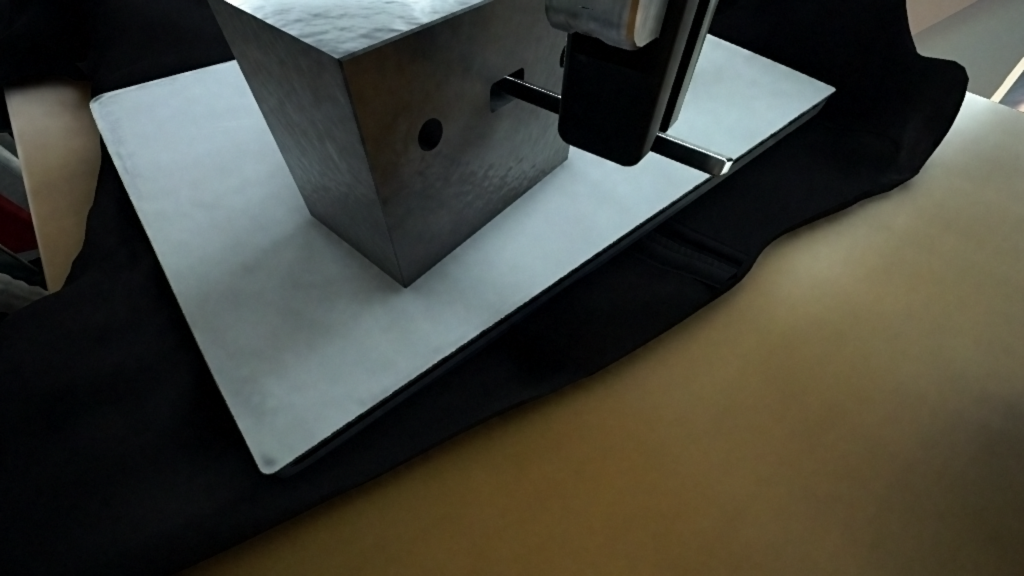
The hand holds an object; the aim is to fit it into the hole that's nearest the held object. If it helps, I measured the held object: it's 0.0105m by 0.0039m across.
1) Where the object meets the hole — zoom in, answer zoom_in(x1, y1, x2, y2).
zoom_in(480, 20, 600, 140)
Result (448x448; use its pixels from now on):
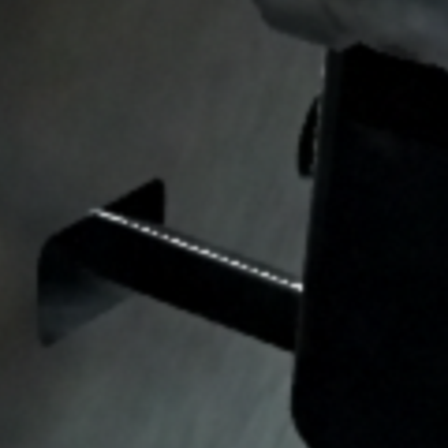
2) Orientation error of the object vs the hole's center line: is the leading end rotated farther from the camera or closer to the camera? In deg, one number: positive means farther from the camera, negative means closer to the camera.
+0.9
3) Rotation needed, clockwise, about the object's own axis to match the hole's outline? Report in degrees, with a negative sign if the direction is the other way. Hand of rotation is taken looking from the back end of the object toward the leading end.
-26.1
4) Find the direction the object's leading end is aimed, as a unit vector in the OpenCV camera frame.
[-0.78, -0.49, 0.39]
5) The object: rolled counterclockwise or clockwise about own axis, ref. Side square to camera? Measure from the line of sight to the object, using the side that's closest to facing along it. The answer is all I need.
Counterclockwise
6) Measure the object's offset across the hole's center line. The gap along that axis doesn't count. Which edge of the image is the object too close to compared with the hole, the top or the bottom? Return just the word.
top
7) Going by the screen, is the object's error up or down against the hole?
The error is up on the screen.
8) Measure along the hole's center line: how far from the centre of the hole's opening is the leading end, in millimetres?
1.9 mm
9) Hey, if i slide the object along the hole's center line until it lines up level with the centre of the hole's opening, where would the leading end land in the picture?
(94, 235)
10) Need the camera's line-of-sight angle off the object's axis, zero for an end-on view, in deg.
55.6°
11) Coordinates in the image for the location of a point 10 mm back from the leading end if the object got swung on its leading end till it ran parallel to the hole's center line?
(226, 293)
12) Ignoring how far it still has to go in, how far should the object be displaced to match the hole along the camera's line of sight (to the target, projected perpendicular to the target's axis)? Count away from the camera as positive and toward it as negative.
+2.2 mm
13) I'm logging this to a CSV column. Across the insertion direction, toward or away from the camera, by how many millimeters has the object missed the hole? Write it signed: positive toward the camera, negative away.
2.2
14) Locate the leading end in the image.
(115, 244)
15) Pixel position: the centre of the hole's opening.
(102, 262)
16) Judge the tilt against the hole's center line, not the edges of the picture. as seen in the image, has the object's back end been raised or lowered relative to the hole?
it's been raised.
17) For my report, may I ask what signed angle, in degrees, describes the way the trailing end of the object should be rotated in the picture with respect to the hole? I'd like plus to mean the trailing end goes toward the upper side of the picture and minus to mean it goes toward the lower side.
-2.3°
